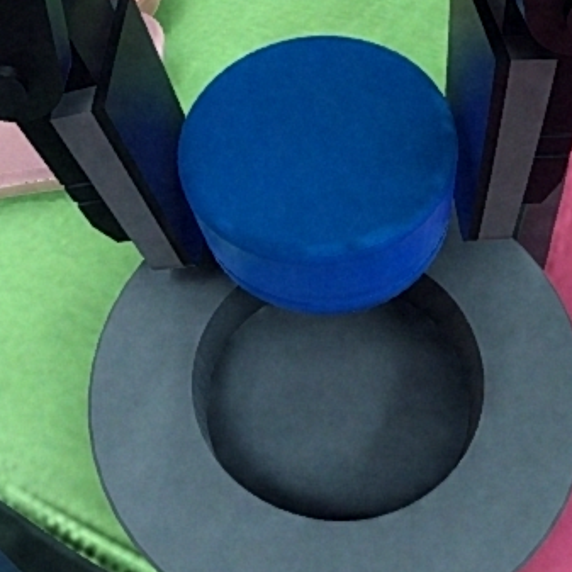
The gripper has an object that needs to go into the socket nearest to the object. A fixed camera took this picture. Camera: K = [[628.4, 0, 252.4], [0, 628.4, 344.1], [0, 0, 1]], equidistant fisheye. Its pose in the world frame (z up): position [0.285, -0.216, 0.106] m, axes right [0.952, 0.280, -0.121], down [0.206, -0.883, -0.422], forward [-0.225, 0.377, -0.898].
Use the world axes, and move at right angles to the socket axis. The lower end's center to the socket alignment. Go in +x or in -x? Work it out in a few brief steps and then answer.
Move right ≈ 1.5 mm, along [0.97, 0.24, 0.00]
Move away from the camera ≈ -28.6 mm, along [-0.24, 0.97, 0.00]
x: 1.5 × 0.97 + -28.6 × -0.24 = 8.3 mm
Answer: +x
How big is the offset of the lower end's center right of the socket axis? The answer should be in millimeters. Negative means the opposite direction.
-1.5
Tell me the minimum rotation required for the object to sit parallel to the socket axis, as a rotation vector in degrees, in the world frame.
[-8, 1, 0]
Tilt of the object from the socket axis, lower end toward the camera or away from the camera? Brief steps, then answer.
If it were straight, the object would be seen about 38° from end-on
It's seen about 31° from end-on
Its rear end leans 38 - 31 = 7° toward the camera, so its lower end points away from the camera
Answer: Away
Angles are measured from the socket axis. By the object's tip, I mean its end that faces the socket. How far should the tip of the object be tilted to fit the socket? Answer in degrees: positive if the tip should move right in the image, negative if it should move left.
-3°
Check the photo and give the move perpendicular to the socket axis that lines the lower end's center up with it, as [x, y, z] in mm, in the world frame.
[8.3, -27.5, 0.0]
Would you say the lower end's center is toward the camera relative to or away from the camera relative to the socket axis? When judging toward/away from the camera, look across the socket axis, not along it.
Away
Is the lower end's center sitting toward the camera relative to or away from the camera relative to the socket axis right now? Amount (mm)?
Away, 28.6 mm
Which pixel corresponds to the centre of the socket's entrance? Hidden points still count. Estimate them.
(338, 372)
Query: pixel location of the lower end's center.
(325, 200)
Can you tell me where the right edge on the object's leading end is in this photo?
(450, 195)
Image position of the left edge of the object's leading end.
(204, 208)
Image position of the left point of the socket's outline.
(191, 373)
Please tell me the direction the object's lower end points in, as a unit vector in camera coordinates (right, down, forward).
[0.18, 0.30, 0.94]
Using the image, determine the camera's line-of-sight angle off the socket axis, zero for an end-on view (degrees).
22°
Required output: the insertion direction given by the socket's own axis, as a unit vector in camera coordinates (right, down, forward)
[0.12, 0.42, 0.90]
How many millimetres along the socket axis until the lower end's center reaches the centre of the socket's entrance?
3.5 mm
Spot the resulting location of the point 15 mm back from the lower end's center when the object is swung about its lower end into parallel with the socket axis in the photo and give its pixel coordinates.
(323, 136)
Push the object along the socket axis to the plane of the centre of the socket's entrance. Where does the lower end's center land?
(326, 213)
